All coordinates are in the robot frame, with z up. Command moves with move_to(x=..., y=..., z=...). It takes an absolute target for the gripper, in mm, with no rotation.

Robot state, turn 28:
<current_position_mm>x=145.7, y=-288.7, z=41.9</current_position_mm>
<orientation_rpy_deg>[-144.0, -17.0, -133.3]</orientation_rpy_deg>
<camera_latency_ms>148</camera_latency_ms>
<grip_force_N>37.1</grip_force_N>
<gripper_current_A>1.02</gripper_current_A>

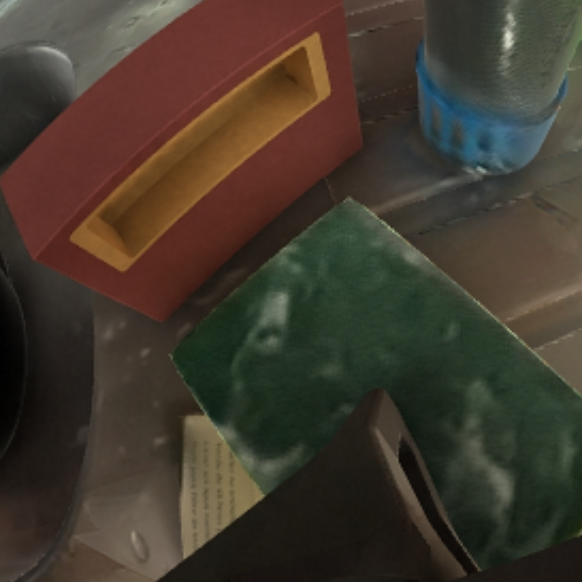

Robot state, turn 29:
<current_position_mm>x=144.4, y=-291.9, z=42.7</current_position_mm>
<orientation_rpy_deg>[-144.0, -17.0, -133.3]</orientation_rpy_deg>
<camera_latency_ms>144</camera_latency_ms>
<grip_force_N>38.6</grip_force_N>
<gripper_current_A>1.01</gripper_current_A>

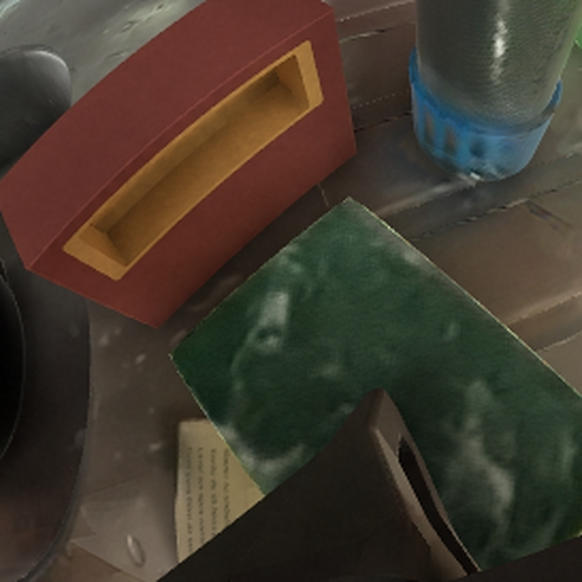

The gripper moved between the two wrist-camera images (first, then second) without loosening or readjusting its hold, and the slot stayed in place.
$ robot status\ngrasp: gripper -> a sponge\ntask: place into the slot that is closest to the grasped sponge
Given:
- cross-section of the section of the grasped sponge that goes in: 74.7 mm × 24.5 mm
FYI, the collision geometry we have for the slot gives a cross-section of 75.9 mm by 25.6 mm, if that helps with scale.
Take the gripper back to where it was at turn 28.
move_to(x=145.7, y=-288.7, z=41.9)
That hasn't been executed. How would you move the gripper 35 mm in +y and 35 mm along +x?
move_to(x=179.4, y=-256.9, z=42.7)
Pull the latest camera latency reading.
144 ms
